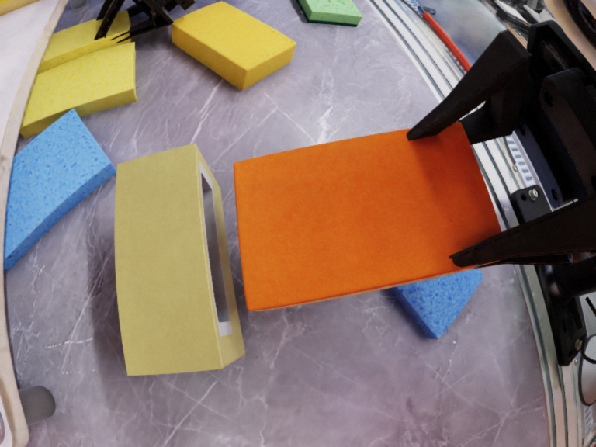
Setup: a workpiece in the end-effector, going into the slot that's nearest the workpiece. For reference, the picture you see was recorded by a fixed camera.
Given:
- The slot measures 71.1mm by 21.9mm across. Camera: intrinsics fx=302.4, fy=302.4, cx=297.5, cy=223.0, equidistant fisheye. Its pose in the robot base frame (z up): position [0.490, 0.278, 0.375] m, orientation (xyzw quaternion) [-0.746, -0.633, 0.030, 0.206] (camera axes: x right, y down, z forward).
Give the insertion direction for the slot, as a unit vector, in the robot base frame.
[0.00, -0.98, -0.22]
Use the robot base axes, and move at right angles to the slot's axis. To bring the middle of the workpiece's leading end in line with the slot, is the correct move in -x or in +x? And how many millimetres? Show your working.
Move down in the image ≈ 2.3 mm, along [0.96, 0.06, -0.28]
Move away from the camera ≈ 0.5 mm, along [-0.29, 0.21, -0.93]
x: 2.3 × 0.96 + 0.5 × -0.29 = 2.1 mm
Answer: 2.1 mm +x
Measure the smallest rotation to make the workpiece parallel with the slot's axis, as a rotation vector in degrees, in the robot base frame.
[-9, -1, 3]
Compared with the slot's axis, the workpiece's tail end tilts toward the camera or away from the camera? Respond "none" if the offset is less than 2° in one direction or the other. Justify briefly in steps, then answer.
If it were straight, the workpiece would be seen about 83° from end-on
It's seen about 73° from end-on
Its tail end leans 83 - 73 = 10° toward the camera, so its leading end points away from the camera
Answer: Toward
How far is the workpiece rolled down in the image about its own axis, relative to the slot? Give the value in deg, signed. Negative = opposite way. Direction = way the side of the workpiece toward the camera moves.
-1
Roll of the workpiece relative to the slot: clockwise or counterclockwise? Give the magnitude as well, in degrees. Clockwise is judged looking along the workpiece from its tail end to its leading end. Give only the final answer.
1° clockwise
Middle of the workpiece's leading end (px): (243, 236)
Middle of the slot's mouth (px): (213, 247)
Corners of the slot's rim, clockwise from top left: (200, 171), (212, 189), (229, 322), (218, 322)
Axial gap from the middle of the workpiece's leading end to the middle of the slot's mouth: 15.2 mm
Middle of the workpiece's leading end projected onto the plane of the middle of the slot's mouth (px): (212, 242)
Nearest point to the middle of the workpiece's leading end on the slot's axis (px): (244, 241)
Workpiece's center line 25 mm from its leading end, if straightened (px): (295, 226)
